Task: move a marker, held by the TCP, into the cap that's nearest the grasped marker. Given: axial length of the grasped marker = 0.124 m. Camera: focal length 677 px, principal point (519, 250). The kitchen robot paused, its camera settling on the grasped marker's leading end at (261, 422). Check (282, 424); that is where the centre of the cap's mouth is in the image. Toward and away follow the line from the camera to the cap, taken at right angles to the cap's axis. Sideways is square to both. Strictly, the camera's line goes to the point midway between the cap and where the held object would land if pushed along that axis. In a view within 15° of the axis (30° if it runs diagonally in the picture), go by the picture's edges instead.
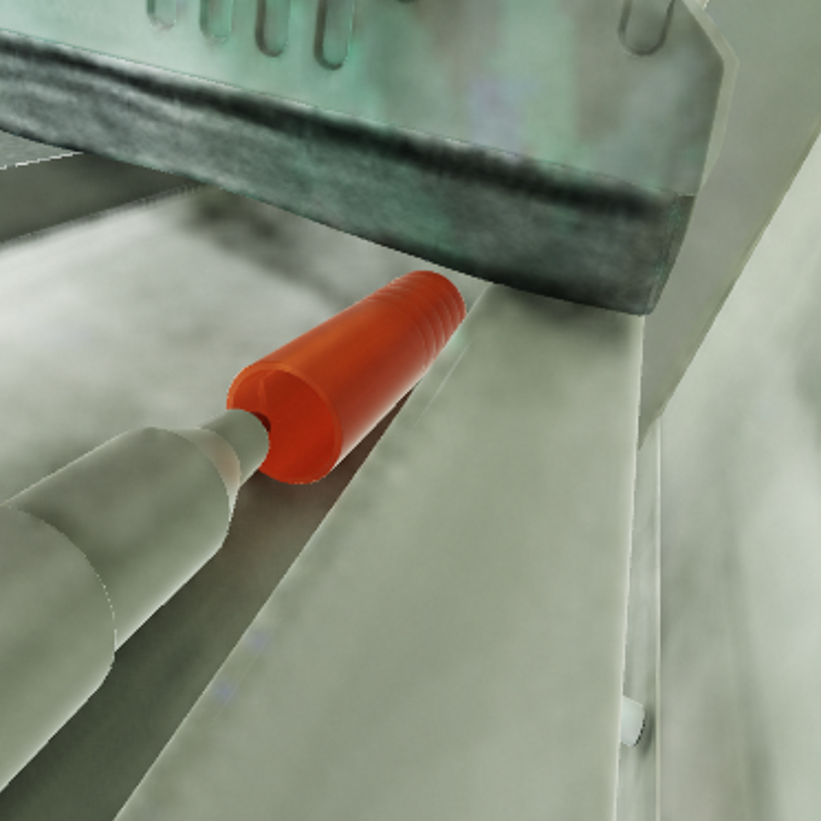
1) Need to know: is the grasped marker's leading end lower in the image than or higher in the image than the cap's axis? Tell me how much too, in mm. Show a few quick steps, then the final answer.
Leading end at (261, 422), cap at (282, 424)
Gap along the axis ≈ 3.3 mm
Pushed straight in, it lands at (279, 408)
Its miss has a component of 13.9 px up in the image
Scale that way ≈ 8.47 px/mm
Offset = 13.9 / 8.47 = 1.6 mm
Answer: Higher, 1.6 mm
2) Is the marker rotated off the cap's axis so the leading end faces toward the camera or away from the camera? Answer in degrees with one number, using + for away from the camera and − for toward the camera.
6
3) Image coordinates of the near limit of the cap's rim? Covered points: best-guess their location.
(320, 395)
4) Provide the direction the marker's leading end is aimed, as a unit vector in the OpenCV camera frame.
[0.20, -0.19, 0.96]
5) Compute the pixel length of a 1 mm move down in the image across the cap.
8.4
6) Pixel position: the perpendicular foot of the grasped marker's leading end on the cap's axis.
(264, 438)
